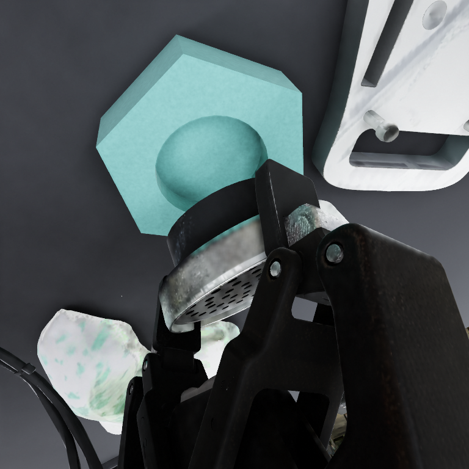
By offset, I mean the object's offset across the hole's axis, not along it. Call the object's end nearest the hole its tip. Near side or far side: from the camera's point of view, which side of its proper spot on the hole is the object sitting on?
Near side
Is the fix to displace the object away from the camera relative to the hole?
Yes
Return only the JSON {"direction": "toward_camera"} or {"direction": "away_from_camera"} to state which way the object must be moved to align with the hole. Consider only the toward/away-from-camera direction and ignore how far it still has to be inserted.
{"direction": "away_from_camera"}
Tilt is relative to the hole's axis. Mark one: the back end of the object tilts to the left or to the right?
right
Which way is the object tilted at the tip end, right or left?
Left
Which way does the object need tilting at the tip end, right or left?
Right
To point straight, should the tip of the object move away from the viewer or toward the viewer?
away
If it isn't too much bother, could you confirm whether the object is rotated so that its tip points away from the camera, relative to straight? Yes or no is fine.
No
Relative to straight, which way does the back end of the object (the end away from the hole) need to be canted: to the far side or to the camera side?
Camera side
